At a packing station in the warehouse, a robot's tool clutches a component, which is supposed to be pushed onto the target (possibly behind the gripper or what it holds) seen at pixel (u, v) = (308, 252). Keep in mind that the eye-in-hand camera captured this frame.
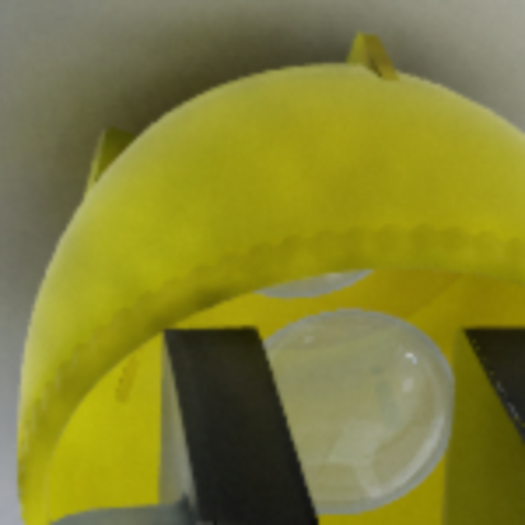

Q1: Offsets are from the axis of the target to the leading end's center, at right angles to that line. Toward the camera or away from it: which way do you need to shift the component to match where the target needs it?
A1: Away
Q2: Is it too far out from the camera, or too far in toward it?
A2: Too far in toward the camera, 9.0 mm.
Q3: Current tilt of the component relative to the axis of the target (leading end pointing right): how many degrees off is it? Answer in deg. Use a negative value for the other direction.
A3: -1.5
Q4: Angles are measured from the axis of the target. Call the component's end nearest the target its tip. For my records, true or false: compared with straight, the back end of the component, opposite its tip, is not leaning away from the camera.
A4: True
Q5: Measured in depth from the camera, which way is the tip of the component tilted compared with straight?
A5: Away from the camera
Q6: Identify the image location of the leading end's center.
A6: (335, 393)
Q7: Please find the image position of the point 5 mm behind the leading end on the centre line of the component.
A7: (344, 434)
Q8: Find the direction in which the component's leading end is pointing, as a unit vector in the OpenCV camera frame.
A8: [-0.03, -0.61, 0.79]
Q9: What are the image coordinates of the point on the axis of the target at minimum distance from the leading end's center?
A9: (348, 461)
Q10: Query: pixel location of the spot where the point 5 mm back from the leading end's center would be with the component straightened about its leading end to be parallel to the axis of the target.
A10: (344, 440)
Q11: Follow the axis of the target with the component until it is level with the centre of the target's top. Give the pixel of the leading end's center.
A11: (295, 183)
